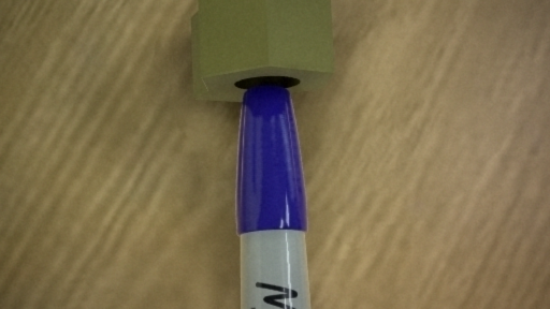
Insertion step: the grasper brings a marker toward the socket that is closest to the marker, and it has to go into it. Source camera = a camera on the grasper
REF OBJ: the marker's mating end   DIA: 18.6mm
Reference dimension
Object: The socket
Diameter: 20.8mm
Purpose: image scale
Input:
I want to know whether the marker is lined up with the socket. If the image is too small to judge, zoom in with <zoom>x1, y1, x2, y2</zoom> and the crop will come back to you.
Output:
<zoom>80, 39, 350, 309</zoom>
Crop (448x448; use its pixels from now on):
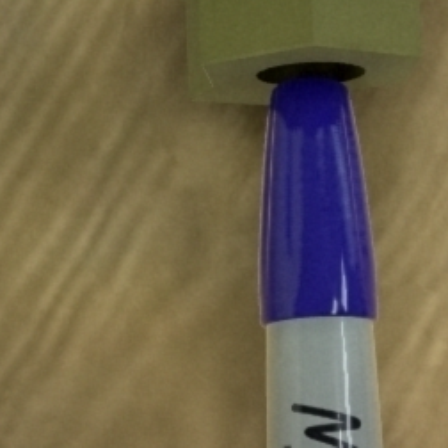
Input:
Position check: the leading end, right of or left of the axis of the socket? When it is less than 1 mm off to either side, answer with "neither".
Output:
neither
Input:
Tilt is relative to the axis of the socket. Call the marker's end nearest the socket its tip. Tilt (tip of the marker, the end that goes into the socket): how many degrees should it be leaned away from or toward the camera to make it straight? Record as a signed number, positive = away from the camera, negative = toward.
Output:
-12°
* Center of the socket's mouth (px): x=310, y=74
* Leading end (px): x=309, y=93
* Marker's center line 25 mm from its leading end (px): x=315, y=218
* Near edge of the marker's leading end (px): x=309, y=76
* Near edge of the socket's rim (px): x=310, y=62
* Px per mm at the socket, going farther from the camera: 1.1
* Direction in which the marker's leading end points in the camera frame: [-0.04, -0.96, 0.28]
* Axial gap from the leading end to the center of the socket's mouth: 3 mm
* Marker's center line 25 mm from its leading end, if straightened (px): x=315, y=222
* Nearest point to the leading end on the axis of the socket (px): x=311, y=89
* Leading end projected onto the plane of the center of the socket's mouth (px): x=309, y=79
